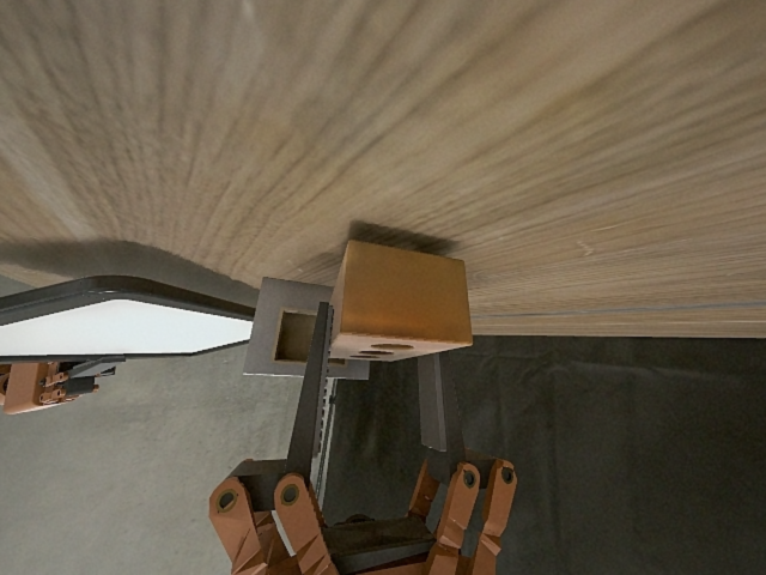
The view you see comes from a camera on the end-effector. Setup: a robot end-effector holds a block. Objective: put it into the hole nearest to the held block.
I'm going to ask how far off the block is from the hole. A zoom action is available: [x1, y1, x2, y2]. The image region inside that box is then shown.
[190, 210, 450, 470]
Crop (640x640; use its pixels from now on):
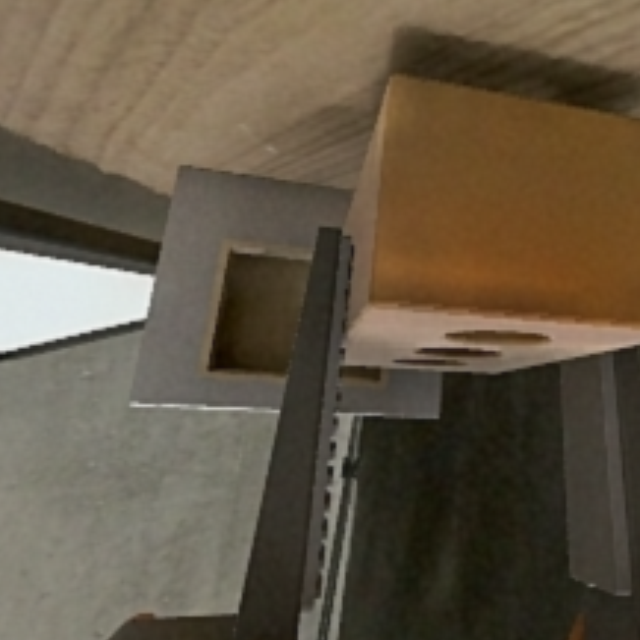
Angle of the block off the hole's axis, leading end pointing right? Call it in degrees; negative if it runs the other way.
0
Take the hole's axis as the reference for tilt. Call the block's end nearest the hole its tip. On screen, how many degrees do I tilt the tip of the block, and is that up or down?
7°, up
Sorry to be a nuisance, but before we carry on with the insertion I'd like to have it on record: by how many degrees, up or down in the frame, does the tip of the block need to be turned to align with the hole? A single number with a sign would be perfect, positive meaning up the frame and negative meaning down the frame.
+7°
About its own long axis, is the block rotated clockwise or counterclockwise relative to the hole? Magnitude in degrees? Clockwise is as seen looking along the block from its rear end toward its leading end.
counterclockwise, 1°
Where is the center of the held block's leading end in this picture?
(418, 306)
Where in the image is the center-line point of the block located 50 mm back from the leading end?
(460, 271)
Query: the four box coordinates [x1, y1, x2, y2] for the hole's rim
[206, 245, 393, 382]
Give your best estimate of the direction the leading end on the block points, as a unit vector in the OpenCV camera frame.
[-0.29, 0.34, 0.90]
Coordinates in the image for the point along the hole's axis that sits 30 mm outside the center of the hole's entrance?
(308, 312)
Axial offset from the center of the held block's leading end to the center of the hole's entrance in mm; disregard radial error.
Can't tell exactly when looking along the axis: probably 25 to 47 mm. A look from the side would settle it.
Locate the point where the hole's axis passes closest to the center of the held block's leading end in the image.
(309, 312)
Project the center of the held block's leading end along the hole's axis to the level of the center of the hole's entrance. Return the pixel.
(399, 309)
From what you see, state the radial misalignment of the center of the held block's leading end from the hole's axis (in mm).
32.6 mm
